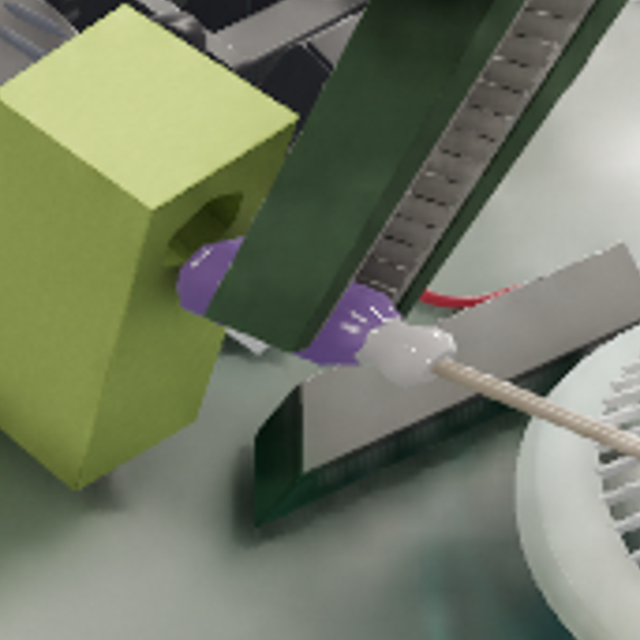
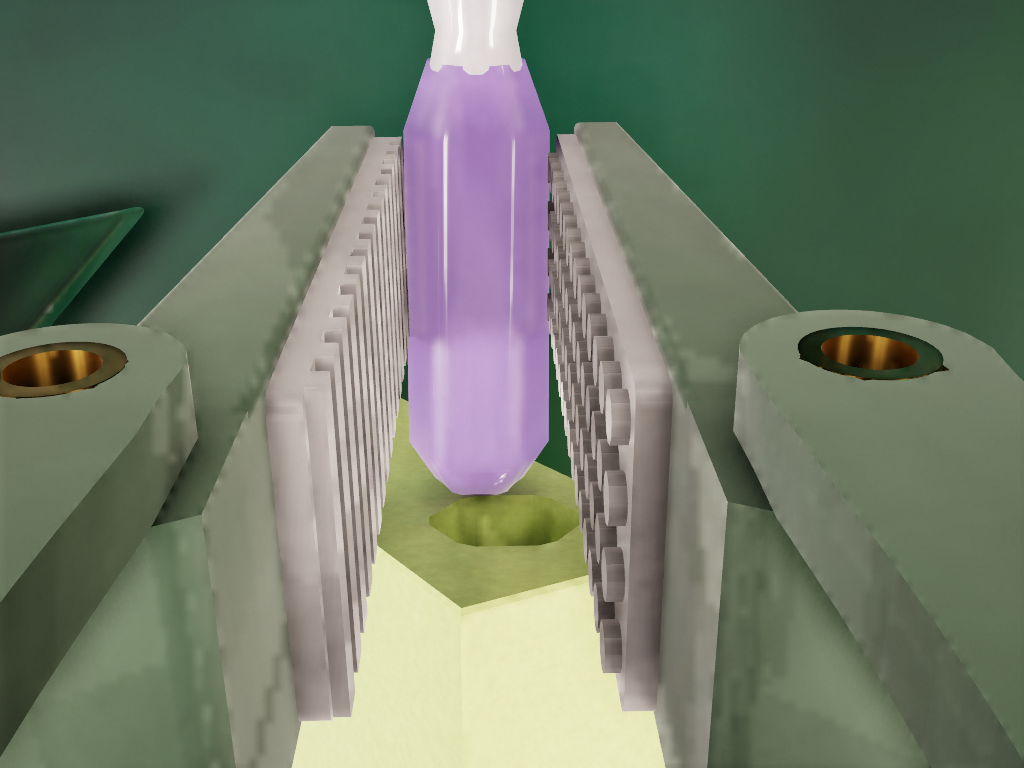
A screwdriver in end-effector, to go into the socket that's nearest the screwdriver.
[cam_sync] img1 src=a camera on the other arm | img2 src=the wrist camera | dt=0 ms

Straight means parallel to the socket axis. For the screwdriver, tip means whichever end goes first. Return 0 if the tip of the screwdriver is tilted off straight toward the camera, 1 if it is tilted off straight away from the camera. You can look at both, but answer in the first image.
1
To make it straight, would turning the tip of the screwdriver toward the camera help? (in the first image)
Yes
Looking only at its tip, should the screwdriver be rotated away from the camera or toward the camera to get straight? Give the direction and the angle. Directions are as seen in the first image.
Toward the camera, 4.8°
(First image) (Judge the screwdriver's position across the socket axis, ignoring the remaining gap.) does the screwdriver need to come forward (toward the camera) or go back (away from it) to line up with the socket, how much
forward, 6.0 mm
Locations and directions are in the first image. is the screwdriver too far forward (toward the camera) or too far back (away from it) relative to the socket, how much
too far back, 6.0 mm
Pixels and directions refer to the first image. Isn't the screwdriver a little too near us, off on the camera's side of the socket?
No
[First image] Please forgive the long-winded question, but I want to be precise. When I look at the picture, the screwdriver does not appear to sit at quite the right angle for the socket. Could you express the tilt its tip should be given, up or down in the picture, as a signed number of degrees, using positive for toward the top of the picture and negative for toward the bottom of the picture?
+8.9°
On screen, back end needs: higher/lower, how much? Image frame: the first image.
Lower, 8.9°
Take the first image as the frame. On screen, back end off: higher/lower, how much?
Higher, 8.9°
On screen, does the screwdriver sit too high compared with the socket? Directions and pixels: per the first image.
No
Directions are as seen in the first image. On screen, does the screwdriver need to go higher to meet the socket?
Yes
